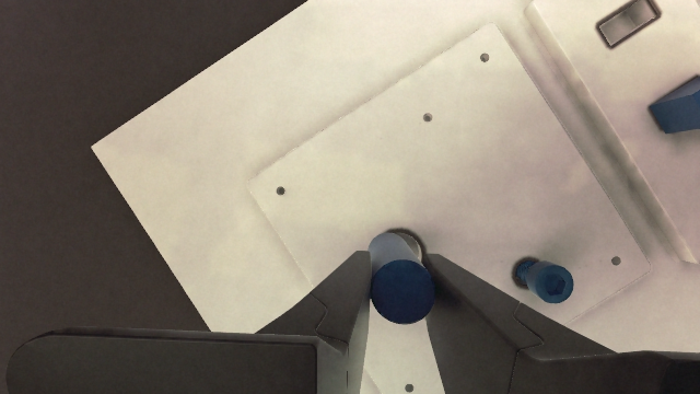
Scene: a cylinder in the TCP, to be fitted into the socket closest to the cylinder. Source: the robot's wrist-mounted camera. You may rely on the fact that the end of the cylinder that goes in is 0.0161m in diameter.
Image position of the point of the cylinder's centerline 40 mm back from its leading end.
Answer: (399, 282)

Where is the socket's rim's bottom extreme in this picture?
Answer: (398, 280)

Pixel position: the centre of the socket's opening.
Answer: (398, 256)

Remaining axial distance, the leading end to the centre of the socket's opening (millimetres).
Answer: Unclear when looking along the axis: roughly 0 to 8 mm. A side view would settle it.

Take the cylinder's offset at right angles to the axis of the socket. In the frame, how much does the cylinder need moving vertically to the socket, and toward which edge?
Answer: 2 mm, toward the bottom edge

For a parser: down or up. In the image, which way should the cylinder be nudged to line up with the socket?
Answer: down

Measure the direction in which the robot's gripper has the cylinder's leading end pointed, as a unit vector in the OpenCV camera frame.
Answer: [0.03, -0.04, 1.00]

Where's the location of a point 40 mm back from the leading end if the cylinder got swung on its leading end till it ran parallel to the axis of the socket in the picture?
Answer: (400, 281)

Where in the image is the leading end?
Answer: (388, 253)

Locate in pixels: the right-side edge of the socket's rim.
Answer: (422, 256)

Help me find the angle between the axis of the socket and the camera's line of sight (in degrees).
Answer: 12°

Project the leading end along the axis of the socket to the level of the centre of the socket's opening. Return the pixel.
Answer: (387, 252)

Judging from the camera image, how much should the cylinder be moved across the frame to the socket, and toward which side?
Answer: 4 mm toward the right

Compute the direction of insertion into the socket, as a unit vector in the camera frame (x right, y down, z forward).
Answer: [0.02, -0.03, 1.00]

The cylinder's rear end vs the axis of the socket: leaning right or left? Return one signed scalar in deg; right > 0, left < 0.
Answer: 0

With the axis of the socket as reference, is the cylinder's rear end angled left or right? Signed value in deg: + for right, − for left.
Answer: 0

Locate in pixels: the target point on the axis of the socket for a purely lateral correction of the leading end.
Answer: (399, 258)
